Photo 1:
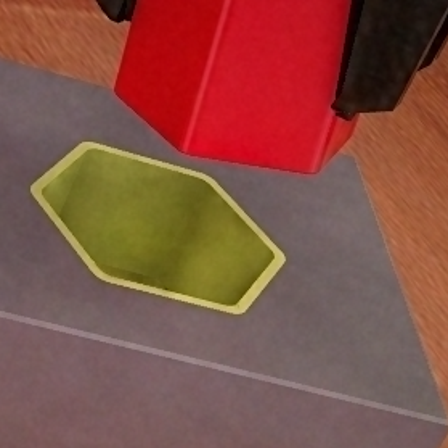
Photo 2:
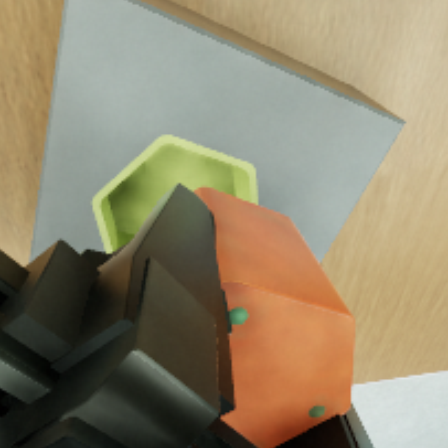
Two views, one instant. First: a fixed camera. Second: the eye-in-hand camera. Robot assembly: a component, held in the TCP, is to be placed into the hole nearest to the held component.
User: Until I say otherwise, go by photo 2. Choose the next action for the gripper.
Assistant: Swing the component's back end 3° right and 8° to the far side, pivoting on its leading end. Shift the component 4.5 mm left and 1.1 mm to the near side. Then push it straight in.
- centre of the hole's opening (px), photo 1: (157, 224)
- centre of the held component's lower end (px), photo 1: (231, 113)
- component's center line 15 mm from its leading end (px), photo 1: (254, 34)
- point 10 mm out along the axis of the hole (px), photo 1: (178, 178)
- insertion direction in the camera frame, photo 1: [-0.37, 0.77, 0.52]
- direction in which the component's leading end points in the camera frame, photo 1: [-0.24, 0.84, 0.49]
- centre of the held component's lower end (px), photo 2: (213, 274)
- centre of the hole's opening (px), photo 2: (180, 224)
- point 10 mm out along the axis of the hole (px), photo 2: (185, 243)
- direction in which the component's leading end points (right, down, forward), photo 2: [-0.16, -0.57, 0.80]
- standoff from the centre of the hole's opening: 24.2 mm
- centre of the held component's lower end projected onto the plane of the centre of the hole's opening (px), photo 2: (197, 223)
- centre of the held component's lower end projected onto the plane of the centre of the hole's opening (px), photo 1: (178, 225)

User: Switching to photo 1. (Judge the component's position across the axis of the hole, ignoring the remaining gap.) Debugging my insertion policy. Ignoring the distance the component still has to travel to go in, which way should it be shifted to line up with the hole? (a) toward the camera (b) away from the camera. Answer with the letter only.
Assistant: a
